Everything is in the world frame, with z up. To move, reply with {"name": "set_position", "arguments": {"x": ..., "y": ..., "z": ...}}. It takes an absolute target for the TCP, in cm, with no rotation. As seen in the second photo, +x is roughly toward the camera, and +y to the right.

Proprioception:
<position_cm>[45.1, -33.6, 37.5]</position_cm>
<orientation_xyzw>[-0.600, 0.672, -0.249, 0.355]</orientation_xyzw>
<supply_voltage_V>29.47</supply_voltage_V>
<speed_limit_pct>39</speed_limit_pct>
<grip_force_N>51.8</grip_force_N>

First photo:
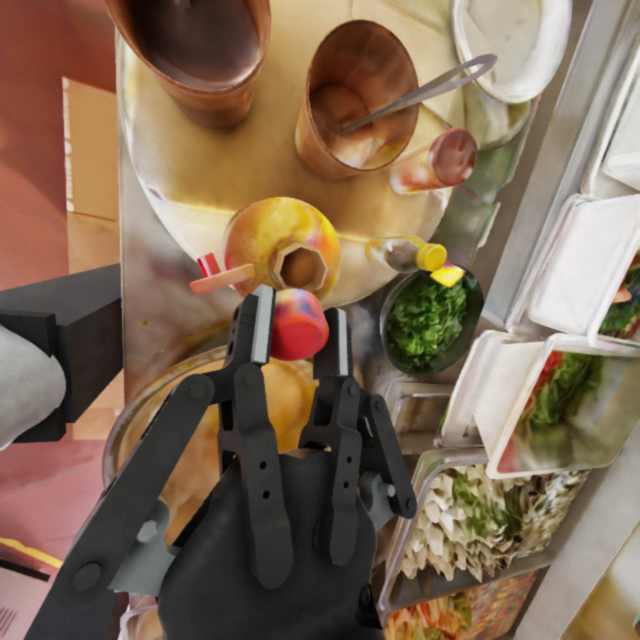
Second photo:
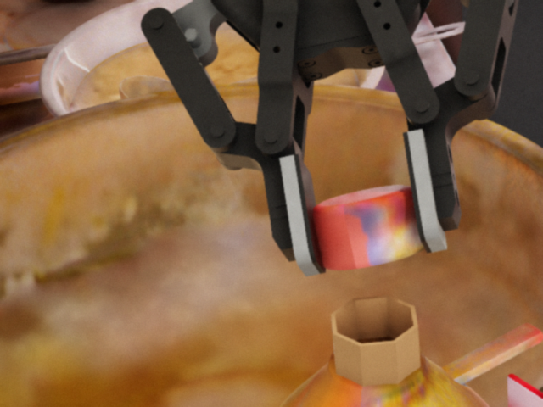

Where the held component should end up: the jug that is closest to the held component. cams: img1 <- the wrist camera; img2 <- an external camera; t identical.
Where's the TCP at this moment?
[45.1, -33.6, 37.5]
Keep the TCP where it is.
{"name": "set_position", "arguments": {"x": 45.1, "y": -33.6, "z": 37.5}}
